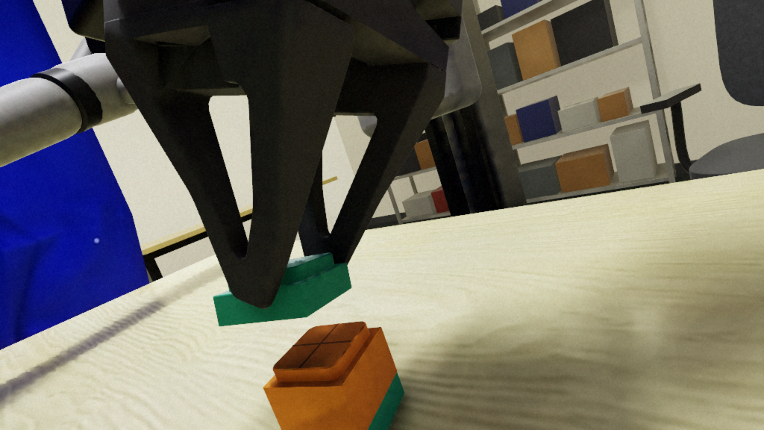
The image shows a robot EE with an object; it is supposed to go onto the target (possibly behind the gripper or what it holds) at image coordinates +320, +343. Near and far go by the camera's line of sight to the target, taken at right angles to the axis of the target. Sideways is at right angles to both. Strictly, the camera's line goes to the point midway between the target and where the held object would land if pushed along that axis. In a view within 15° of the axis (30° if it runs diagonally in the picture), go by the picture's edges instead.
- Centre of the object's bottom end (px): (290, 305)
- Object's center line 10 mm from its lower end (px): (284, 276)
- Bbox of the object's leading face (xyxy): [218, 287, 352, 326]
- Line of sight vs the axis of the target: 66°
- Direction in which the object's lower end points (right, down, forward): [0.20, 0.98, 0.01]
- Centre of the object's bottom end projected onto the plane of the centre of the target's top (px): (309, 351)
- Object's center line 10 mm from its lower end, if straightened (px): (279, 278)
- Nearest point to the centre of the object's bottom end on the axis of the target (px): (302, 298)
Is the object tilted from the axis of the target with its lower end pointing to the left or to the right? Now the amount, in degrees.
Left, 10°
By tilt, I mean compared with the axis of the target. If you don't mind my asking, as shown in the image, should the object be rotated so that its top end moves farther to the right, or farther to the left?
Its top end should move 10° farther to the left.
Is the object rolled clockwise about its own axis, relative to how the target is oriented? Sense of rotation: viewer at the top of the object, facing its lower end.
No
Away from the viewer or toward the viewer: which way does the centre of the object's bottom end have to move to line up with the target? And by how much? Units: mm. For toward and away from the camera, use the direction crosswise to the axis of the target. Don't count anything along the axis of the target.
Away, 1.6 mm
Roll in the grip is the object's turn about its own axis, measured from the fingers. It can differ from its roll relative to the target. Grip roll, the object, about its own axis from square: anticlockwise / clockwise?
Anticlockwise
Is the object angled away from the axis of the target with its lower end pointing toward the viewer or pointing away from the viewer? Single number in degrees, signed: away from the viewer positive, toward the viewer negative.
-7
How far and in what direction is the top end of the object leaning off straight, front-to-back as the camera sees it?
7° away from the camera
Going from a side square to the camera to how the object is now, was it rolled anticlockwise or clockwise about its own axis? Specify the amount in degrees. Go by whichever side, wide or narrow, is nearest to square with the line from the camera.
Clockwise, 36°
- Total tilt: 12°
